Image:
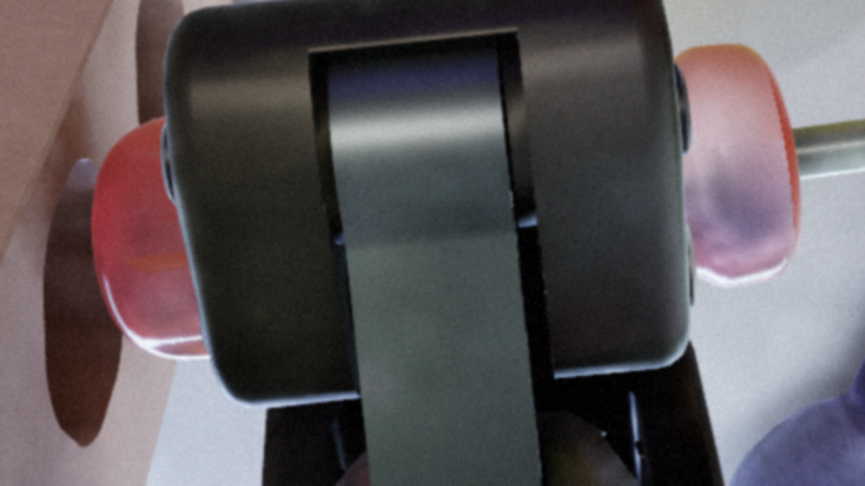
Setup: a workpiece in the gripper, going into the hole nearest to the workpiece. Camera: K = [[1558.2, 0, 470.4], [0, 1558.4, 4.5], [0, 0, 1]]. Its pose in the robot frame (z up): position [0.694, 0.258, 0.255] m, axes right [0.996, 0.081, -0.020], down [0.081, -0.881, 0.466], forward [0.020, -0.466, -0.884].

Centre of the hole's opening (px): (87, 300)
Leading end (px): (104, 246)
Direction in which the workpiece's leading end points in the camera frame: [-0.99, 0.14, 0.03]
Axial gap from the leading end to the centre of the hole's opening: 2.6 mm
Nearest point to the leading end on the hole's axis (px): (108, 300)
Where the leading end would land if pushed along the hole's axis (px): (83, 247)
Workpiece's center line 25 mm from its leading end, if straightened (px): (312, 241)
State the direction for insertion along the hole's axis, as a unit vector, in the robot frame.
[-0.99, -0.13, 0.00]
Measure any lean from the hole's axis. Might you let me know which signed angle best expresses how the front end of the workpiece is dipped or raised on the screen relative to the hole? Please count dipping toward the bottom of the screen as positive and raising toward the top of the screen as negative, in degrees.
+6°
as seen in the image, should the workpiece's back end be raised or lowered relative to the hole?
it should be lowered.
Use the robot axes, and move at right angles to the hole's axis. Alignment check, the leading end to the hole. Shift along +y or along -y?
-y
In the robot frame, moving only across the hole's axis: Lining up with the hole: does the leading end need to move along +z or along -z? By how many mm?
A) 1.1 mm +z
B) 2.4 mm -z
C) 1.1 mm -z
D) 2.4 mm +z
D
